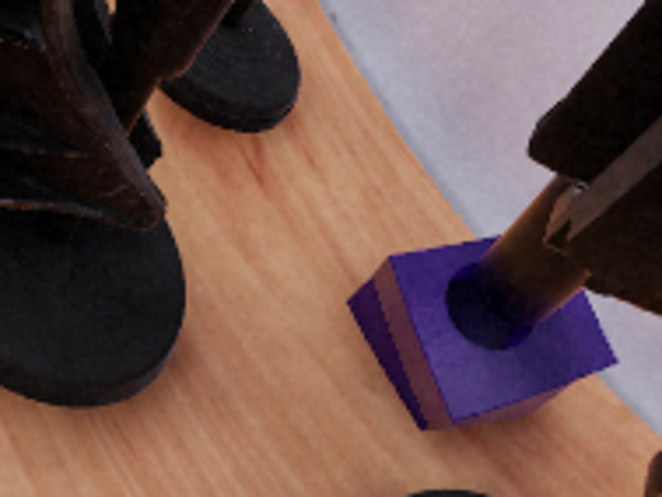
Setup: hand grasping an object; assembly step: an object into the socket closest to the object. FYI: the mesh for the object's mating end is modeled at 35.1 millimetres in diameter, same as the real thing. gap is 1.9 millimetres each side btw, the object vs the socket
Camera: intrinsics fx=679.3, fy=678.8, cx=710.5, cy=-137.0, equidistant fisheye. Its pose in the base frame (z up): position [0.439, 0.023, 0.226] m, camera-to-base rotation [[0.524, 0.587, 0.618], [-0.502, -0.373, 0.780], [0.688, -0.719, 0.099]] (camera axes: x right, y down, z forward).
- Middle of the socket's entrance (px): [491, 305]
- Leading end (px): [513, 287]
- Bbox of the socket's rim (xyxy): [445, 261, 536, 350]
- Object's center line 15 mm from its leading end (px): [529, 273]
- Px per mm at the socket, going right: 2.4
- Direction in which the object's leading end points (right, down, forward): [-0.57, 0.76, 0.31]

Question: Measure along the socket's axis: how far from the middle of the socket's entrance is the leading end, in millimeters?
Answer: Unclear from this far: roughly 2 to 32 mm. A closer look would help.
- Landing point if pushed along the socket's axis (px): [506, 292]

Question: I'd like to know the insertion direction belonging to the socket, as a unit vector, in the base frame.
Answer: [0.38, 0.37, -0.85]

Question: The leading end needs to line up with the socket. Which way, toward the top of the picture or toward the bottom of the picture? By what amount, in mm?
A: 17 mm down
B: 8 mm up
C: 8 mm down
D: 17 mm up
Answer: C

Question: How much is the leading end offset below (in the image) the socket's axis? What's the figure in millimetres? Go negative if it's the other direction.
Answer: -8

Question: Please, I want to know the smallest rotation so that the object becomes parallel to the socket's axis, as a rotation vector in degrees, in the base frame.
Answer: [8, -4, 2]

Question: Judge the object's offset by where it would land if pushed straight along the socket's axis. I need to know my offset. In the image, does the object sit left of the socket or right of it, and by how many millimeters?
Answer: Right of it, 5 mm

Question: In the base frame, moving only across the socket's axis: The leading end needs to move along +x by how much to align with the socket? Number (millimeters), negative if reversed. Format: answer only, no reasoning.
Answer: -6

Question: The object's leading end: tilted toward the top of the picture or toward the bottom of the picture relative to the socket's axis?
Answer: Down

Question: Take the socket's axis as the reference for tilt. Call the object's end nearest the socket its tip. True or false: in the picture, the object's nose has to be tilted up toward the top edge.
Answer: True
